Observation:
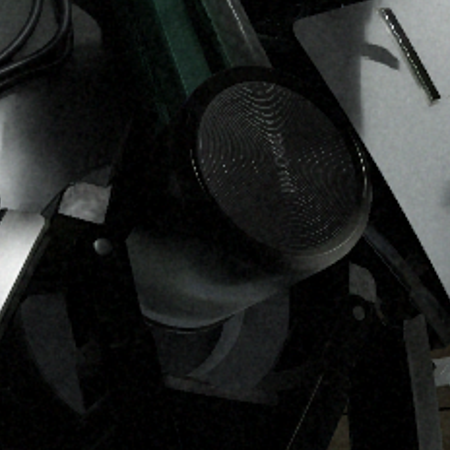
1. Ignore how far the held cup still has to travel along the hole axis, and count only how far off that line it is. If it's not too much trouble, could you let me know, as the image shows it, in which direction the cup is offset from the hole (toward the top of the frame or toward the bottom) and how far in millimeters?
Toward the top of the frame, 15.4 mm

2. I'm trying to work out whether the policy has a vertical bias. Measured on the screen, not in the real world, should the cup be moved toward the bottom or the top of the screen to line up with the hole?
Bottom

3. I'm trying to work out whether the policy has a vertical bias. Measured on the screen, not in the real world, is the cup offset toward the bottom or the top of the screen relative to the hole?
Top

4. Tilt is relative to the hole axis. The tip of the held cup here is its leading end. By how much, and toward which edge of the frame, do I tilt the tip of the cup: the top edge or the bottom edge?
2.0° toward the top edge

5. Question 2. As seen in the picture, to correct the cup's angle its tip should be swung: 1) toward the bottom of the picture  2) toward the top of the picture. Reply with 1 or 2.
2

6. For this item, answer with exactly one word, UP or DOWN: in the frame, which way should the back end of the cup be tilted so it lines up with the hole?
DOWN
